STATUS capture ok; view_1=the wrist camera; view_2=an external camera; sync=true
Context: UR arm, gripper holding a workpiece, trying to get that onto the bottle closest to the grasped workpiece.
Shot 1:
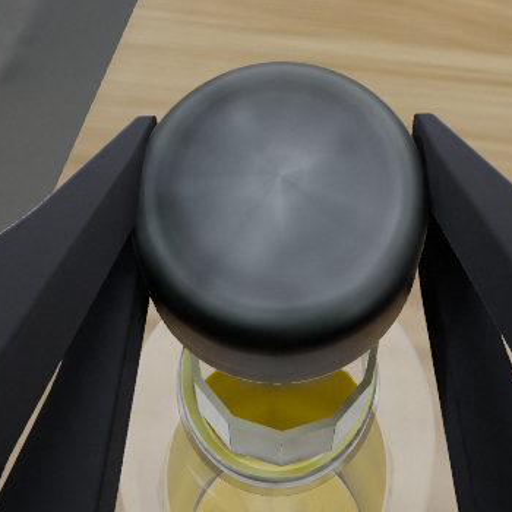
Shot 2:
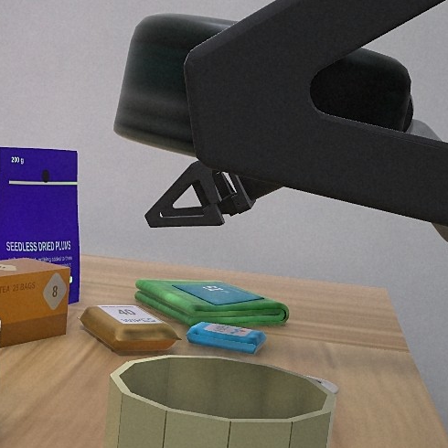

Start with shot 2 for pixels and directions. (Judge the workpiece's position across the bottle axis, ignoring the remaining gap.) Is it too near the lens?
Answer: Yes
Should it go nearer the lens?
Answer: No
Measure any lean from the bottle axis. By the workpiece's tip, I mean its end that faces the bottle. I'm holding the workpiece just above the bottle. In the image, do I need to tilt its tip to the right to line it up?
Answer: Yes
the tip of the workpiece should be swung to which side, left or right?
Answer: right
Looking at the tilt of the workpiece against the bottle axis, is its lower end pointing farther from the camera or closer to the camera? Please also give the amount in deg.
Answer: Farther, 1°
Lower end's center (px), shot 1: (281, 230)
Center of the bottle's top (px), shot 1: (284, 328)
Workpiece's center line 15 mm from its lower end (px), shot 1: (280, 186)
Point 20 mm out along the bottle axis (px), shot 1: (285, 277)
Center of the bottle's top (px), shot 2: (223, 385)
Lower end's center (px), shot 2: (249, 159)
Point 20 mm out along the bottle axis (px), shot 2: (237, 260)
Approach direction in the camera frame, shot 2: [-0.09, 0.97, 0.20]
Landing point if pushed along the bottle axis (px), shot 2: (224, 386)
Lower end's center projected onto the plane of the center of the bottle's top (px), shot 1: (279, 328)
